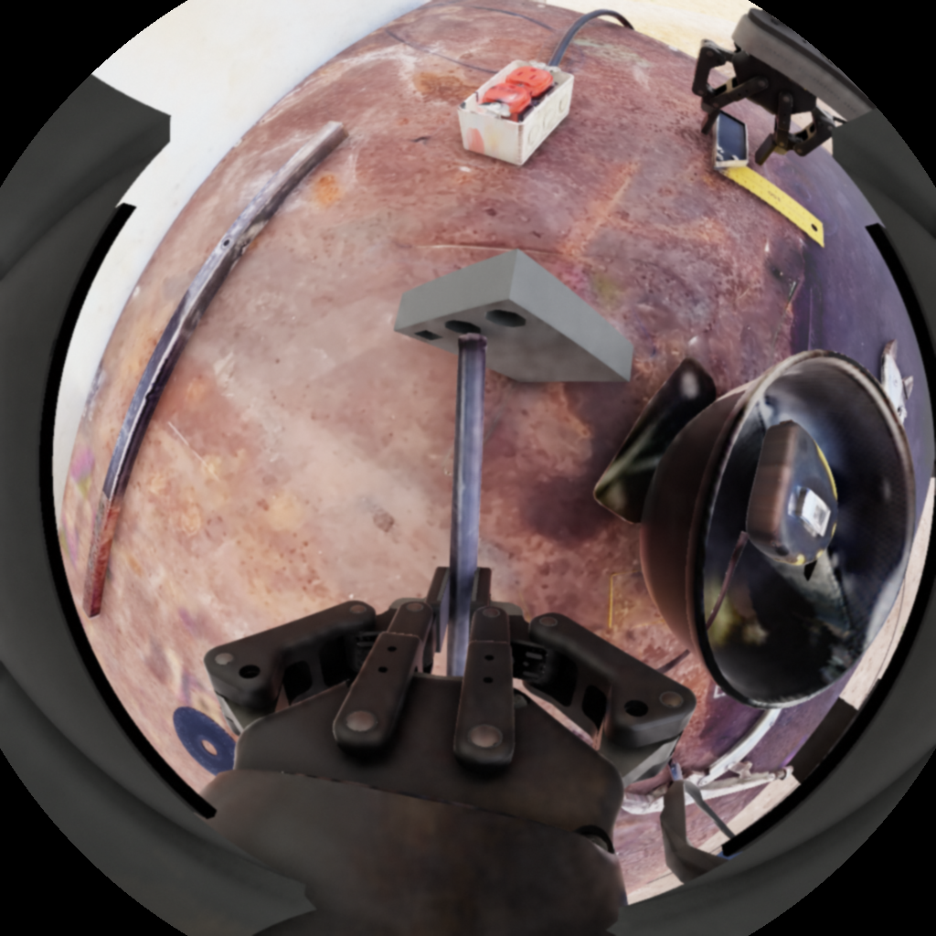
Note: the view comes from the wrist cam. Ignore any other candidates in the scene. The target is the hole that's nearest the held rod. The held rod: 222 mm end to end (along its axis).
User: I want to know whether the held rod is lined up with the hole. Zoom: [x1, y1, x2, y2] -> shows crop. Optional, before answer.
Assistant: [380, 290, 550, 460]
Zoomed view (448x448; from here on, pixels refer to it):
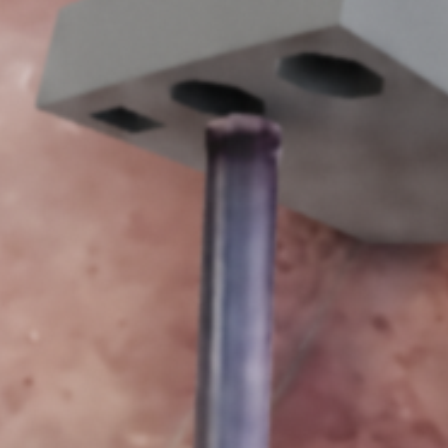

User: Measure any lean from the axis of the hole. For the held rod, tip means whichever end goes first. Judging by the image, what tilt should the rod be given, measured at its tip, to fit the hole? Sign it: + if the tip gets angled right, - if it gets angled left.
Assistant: 8°

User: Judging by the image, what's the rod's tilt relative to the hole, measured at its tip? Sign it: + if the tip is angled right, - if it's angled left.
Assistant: -8°

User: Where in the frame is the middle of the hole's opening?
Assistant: [216, 99]

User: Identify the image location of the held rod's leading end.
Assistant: [244, 122]

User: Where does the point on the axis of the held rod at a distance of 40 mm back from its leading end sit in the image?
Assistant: [234, 363]

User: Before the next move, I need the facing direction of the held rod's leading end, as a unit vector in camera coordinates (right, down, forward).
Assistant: [0.04, -1.00, -0.02]

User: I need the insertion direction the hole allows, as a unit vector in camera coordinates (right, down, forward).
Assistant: [0.18, -0.98, -0.02]

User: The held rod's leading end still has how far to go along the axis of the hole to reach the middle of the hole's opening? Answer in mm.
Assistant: 2.9 mm

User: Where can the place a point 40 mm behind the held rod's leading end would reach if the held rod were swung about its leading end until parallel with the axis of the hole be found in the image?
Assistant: [198, 359]

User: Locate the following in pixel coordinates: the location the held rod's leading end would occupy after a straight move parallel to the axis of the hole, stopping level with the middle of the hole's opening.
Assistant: [247, 106]

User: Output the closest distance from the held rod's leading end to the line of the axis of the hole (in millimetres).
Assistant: 5.1 mm

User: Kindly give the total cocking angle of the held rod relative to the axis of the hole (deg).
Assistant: 8 degrees
